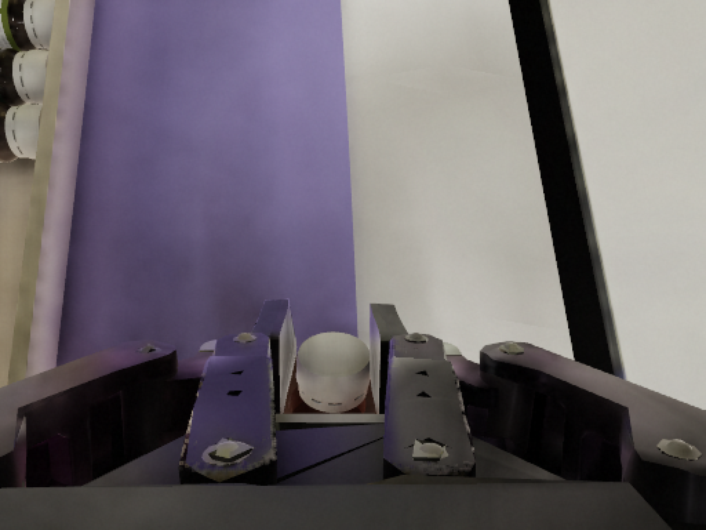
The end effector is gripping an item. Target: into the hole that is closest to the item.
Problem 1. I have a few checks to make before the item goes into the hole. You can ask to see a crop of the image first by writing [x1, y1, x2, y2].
[230, 320, 390, 480]
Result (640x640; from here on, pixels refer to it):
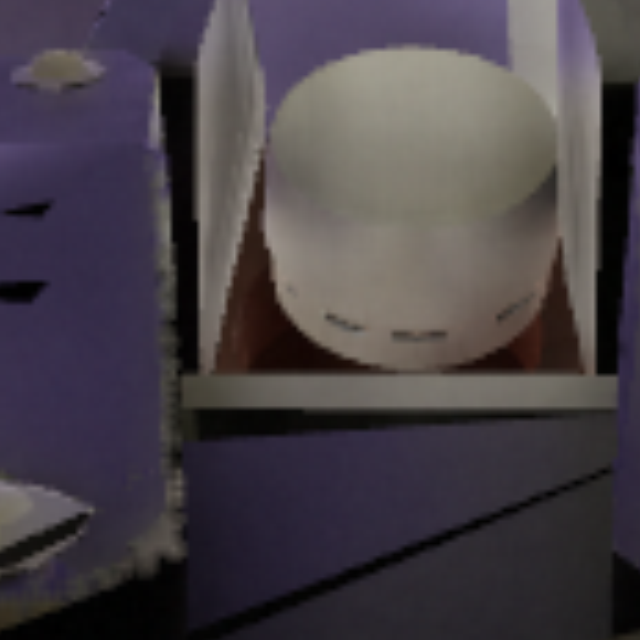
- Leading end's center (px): (411, 273)
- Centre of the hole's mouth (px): (388, 329)
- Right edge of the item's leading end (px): (548, 275)
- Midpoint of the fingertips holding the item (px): (414, 65)
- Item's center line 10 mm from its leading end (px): (414, 169)
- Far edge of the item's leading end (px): (412, 183)
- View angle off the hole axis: 45 deg
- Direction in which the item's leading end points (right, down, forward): [-0.04, 0.86, 0.51]
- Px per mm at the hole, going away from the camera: 9.6
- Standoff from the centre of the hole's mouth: 2.6 mm
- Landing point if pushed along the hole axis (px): (410, 298)
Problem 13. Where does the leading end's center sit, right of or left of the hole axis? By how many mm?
Right, 1.6 mm
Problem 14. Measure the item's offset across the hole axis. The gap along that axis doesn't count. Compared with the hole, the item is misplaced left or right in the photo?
Right
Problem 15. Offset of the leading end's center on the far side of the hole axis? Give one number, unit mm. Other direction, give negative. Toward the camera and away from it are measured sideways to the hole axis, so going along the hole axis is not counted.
3.3
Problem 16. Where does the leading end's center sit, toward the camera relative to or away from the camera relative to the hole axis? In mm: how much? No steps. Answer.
Away, 3.3 mm
